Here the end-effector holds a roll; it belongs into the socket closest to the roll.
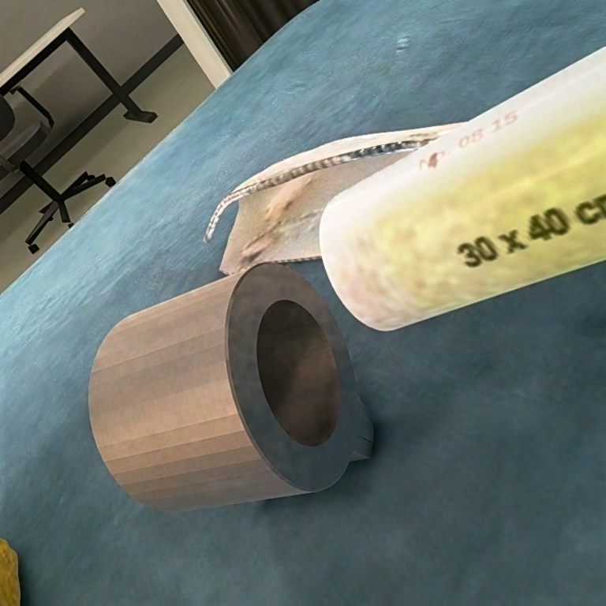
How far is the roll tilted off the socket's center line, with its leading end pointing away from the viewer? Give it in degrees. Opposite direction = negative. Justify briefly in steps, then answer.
If it were straight, the roll would be seen about 68° from end-on
It's seen about 58° from end-on
Its back end leans 68 - 58 = 10° toward the viewer, so its leading end points away from the viewer
Answer: 10

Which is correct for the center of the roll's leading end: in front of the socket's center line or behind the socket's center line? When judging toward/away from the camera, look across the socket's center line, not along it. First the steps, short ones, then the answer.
Leading end at (364, 262), socket at (302, 371)
Gap along the axis ≈ 29.5 mm
Pushed straight in, it lands at (275, 295)
Its miss has a component of 3.2 px toward the viewer
Scale that way ≈ 1.79 px/mm
Offset = 3.2 / 1.79 = 1.8 mm
Answer: In front

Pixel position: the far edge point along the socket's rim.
(333, 356)

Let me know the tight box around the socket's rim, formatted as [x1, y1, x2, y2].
[256, 299, 340, 446]

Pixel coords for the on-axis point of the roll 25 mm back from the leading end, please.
(447, 227)

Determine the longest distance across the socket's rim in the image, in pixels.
151

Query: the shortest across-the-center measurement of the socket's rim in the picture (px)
77

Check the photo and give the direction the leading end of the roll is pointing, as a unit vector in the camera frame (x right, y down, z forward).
[-0.72, 0.29, 0.64]

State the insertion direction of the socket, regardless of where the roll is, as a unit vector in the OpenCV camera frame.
[-0.83, 0.28, 0.48]

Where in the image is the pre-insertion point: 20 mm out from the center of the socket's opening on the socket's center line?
(362, 354)

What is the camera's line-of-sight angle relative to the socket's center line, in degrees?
59

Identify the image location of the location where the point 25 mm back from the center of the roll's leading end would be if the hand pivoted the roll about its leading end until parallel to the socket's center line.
(455, 230)

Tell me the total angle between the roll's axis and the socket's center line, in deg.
11
